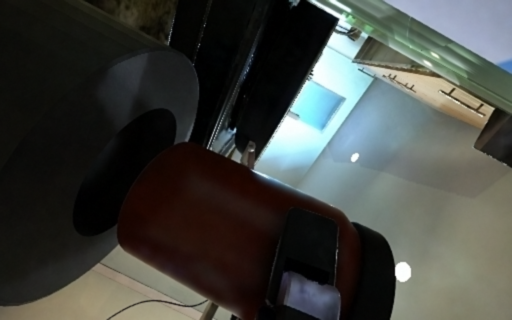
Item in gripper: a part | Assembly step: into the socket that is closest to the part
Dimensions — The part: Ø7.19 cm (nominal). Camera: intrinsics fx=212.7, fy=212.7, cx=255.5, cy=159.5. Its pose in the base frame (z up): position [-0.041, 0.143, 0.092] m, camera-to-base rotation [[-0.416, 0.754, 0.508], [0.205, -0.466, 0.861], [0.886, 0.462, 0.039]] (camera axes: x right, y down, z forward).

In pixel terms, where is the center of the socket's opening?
[137, 170]

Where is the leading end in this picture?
[164, 192]

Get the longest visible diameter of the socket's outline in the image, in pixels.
153 px

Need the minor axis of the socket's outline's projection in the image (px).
62 px

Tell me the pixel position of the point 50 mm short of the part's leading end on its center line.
[236, 229]

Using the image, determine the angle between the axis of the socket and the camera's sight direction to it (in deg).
67.9°

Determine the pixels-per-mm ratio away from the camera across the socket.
0.8

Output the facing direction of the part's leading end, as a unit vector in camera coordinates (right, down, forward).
[-0.90, -0.40, 0.15]

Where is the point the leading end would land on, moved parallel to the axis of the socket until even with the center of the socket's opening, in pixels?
[144, 183]

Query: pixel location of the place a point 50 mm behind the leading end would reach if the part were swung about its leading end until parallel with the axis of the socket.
[236, 229]

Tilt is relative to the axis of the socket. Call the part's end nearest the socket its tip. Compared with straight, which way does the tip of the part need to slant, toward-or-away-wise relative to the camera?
Toward the camera

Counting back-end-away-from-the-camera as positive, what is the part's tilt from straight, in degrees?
-11.5 degrees

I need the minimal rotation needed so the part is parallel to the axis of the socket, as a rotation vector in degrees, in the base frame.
[-8, 9, 0]

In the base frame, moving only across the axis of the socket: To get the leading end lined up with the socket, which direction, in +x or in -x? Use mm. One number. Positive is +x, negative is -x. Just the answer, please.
-17.2

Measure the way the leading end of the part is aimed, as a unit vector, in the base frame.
[0.15, 0.13, -0.98]

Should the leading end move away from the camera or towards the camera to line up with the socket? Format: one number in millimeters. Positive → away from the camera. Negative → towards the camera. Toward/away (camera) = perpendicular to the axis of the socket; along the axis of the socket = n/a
-19.4

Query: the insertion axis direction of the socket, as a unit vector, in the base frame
[0.00, 0.00, -1.00]
